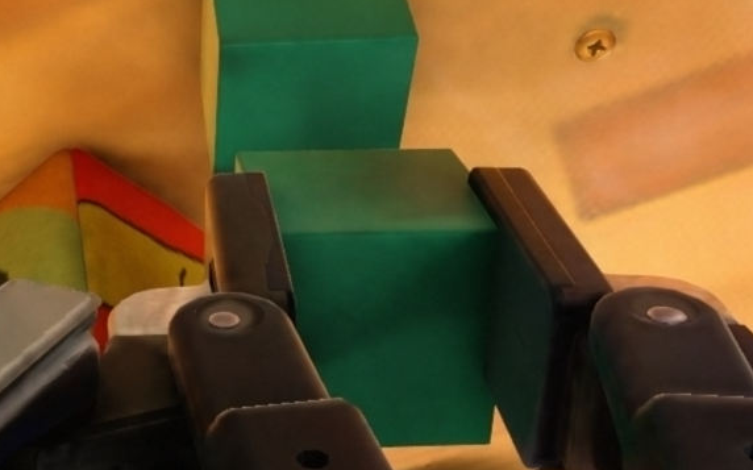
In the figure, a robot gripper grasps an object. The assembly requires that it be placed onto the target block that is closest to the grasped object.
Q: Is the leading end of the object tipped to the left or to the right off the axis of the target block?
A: left

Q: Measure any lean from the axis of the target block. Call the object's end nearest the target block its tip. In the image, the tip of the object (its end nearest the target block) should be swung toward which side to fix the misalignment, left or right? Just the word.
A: right
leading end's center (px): (337, 249)

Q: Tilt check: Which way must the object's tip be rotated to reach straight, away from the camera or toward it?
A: The tip must be rotated 21° toward the camera.

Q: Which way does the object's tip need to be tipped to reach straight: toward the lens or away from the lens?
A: Toward the lens, by 21°.
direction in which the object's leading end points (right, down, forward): [-0.03, -0.43, 0.90]
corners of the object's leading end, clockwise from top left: (235, 150), (452, 146), (432, 340), (229, 345)
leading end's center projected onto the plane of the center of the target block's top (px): (310, 118)
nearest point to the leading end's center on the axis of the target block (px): (338, 250)
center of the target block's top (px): (311, 119)
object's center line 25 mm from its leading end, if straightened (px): (365, 389)
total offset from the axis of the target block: 0.3 mm
